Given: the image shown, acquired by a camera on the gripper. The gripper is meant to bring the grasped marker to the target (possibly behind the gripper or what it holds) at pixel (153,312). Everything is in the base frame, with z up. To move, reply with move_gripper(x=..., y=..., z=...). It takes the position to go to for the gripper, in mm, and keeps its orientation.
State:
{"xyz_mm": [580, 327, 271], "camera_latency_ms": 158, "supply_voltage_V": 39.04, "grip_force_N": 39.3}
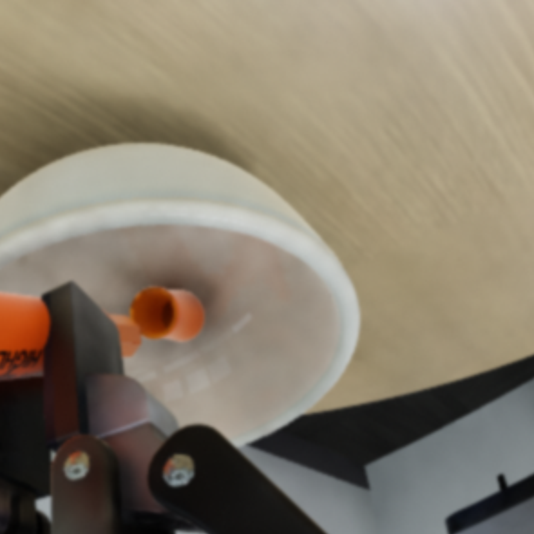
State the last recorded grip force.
39.3 N
